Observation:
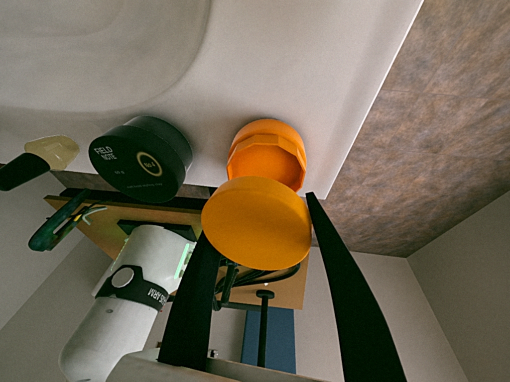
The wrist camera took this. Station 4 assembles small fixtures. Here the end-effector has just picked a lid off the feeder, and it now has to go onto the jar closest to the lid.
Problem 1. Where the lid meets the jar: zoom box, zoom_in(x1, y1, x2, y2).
zoom_in(180, 100, 370, 290)
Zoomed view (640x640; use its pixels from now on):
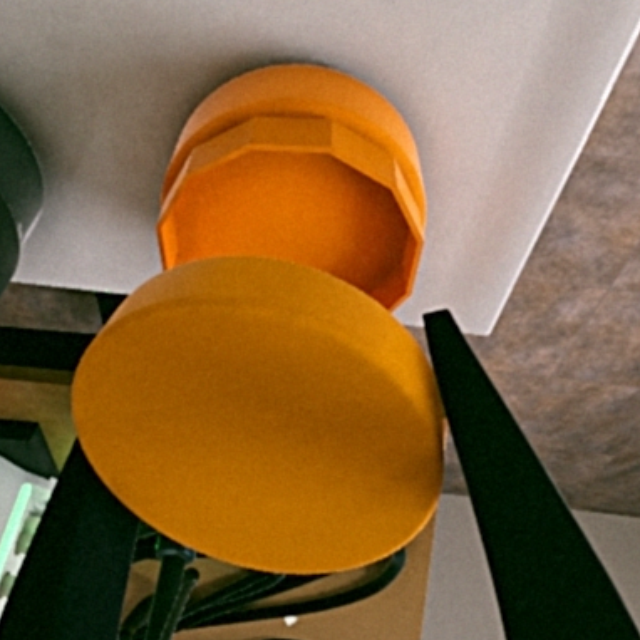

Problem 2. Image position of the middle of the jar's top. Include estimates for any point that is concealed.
(286, 262)

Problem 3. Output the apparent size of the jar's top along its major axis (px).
266 px

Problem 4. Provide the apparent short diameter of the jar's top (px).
202 px

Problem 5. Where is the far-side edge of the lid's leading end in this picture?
(248, 508)

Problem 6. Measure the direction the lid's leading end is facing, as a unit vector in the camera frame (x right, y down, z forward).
[0.24, -0.55, 0.80]

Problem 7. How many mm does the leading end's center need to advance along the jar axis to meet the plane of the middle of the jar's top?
38.0 mm

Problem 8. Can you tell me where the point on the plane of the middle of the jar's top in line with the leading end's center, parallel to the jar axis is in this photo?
(277, 284)

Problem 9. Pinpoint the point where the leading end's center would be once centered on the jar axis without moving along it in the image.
(273, 382)

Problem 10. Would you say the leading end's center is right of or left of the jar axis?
Left

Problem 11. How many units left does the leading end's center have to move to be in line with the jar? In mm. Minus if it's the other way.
-1.5

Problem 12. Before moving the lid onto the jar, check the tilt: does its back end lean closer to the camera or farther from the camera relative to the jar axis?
Closer

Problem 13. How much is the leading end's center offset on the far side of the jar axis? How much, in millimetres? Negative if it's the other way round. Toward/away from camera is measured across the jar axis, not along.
7.9

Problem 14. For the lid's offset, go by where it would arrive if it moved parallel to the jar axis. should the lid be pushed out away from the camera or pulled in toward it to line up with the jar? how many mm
pulled in toward the camera, 7.9 mm
